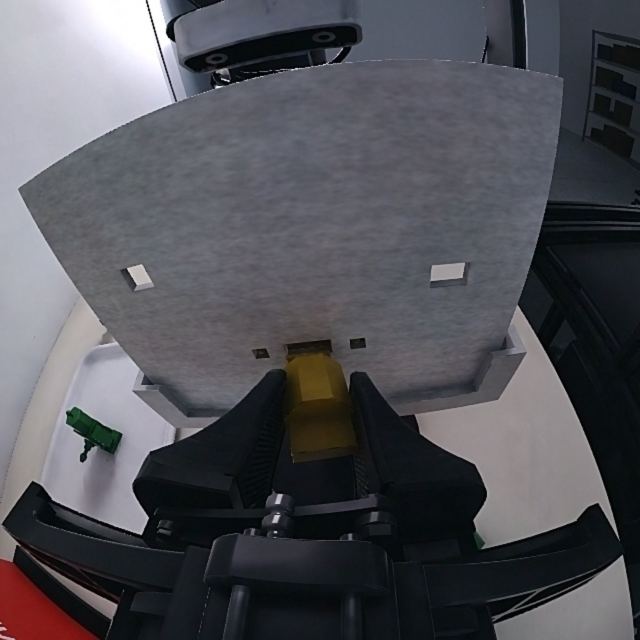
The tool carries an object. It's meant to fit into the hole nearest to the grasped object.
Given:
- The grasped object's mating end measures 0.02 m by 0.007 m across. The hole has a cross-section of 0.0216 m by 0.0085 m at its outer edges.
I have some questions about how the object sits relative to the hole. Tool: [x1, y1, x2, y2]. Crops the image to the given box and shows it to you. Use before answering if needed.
[230, 320, 410, 500]
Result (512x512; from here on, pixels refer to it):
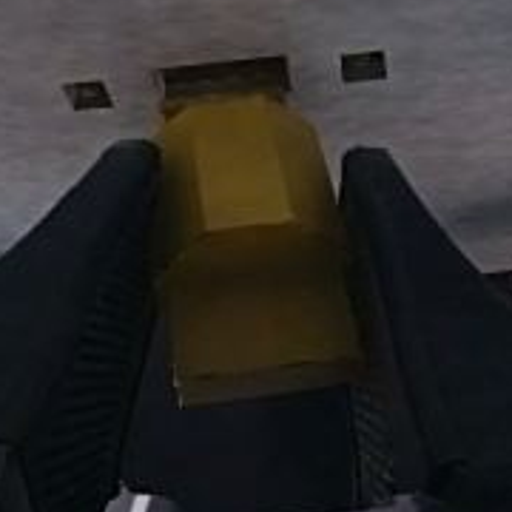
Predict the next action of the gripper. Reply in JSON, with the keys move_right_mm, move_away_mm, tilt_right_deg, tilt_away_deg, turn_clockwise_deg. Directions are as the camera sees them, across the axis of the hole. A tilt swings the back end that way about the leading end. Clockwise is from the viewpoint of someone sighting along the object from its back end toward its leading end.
{"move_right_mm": 0.0, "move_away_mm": -0.1, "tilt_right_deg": -7, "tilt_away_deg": 14, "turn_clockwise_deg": -7}
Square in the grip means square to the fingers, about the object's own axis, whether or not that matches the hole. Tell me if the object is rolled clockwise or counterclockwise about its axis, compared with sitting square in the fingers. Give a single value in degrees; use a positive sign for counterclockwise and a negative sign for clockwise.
4
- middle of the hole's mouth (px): (222, 82)
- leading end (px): (221, 105)
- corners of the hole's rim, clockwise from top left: (151, 72), (284, 57), (291, 92), (164, 105)
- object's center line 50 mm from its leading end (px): (267, 365)
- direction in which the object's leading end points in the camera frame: [-0.14, -0.53, 0.84]
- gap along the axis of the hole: 4.7 mm
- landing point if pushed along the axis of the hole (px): (222, 82)
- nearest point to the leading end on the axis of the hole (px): (222, 105)
